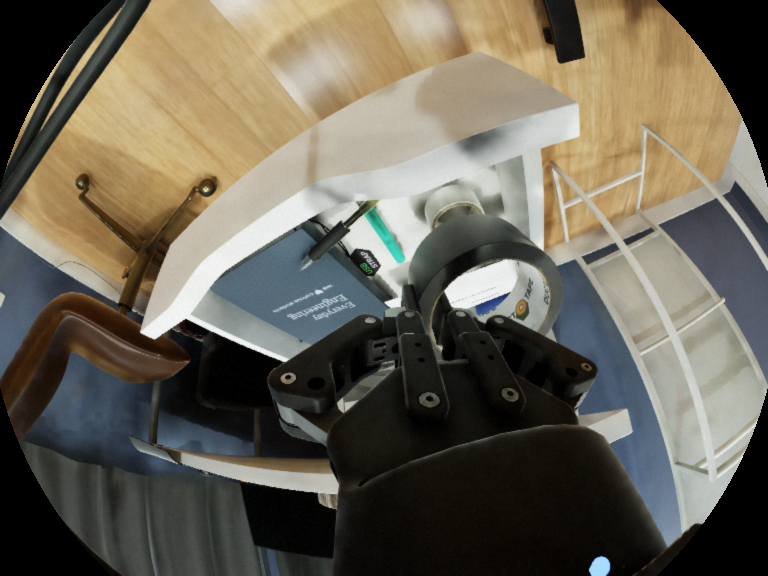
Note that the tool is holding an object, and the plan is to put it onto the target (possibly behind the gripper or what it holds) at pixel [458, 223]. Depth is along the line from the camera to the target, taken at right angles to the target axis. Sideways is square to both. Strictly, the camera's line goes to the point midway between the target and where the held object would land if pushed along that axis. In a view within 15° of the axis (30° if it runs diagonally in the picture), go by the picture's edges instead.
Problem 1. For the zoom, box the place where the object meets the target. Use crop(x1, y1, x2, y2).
crop(360, 120, 590, 350)
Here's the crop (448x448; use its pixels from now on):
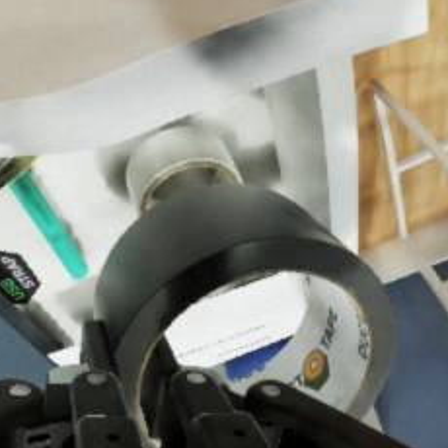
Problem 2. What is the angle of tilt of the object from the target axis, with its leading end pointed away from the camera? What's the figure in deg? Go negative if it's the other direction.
+24
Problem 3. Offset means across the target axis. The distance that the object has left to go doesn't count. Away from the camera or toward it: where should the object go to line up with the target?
Toward it
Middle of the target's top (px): (191, 202)
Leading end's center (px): (219, 303)
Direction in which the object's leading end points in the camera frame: [-0.01, -0.54, 0.84]
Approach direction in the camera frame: [-0.12, -0.83, 0.54]
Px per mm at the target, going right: 2.3
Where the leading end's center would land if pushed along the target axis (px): (185, 213)
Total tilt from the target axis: 25°
